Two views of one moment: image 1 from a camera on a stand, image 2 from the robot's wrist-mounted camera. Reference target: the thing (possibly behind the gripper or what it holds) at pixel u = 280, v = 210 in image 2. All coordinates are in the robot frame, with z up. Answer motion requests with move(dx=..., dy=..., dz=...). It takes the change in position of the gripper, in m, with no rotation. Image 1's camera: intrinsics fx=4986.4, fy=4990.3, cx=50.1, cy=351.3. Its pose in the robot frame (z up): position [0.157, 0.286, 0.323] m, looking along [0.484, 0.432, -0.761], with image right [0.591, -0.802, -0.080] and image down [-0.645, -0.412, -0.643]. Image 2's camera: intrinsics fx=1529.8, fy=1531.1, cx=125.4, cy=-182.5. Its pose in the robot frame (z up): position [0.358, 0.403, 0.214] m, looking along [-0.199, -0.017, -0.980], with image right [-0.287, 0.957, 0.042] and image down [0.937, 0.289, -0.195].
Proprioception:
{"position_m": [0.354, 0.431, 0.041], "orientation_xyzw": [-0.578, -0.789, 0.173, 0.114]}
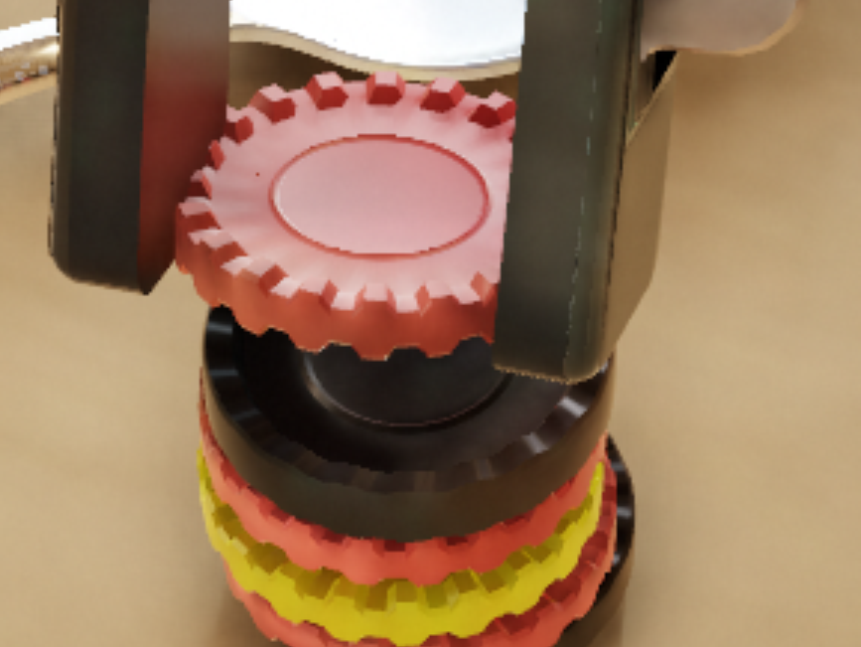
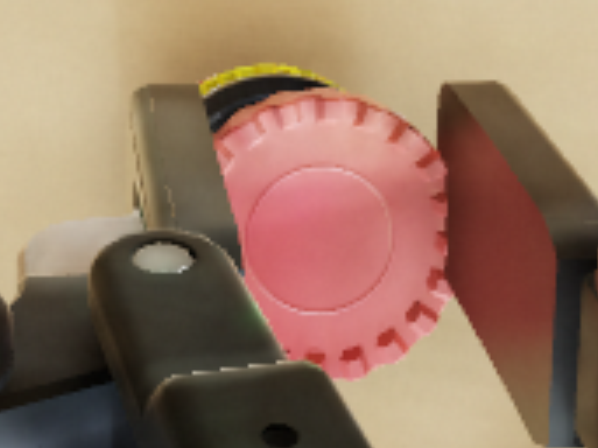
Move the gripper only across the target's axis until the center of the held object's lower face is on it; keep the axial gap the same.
move(dx=-0.001, dy=-0.003, dz=0.000)
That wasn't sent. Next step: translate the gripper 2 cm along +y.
move(dx=0.000, dy=0.020, dz=0.000)
